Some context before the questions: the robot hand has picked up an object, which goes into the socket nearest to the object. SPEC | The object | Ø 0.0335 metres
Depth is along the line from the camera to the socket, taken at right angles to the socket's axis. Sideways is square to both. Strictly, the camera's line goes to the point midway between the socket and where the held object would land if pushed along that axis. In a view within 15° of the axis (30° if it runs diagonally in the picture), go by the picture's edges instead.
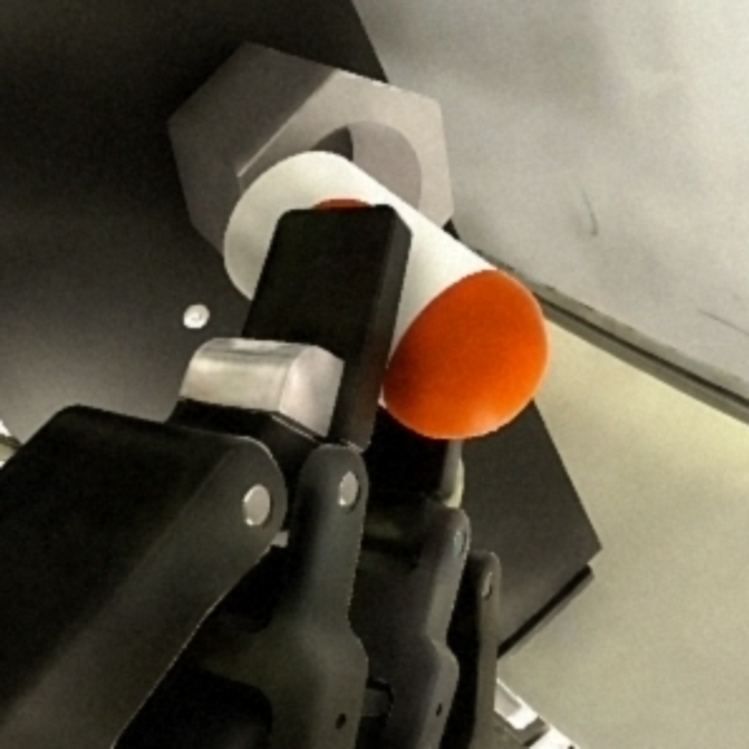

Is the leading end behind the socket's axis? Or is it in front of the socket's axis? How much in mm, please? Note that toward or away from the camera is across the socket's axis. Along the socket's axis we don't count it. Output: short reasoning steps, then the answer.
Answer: Leading end at (296, 227), socket at (357, 198)
Gap along the axis ≈ 7.8 mm
Pushed straight in, it lands at (279, 214)
Its miss has a component of 56.6 px toward the viewer
Scale that way ≈ 3.87 px/mm
Offset = 56.6 / 3.87 = 14.6 mm
So: In front, 14.6 mm

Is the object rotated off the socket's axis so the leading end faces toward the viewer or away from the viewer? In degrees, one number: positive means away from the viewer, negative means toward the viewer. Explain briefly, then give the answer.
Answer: If it were straight, the object would be seen about 35° from end-on
It's seen about 45° from end-on
Its back end leans 45 - 35 = 10° away from the viewer, so its leading end points toward the viewer
So: -10

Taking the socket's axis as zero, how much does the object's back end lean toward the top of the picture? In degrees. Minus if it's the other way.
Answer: -3
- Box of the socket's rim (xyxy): [286, 121, 421, 270]
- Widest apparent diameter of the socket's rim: 157 px
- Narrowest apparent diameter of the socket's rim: 126 px
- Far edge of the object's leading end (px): (345, 254)
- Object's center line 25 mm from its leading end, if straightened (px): (364, 275)
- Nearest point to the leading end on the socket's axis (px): (377, 209)
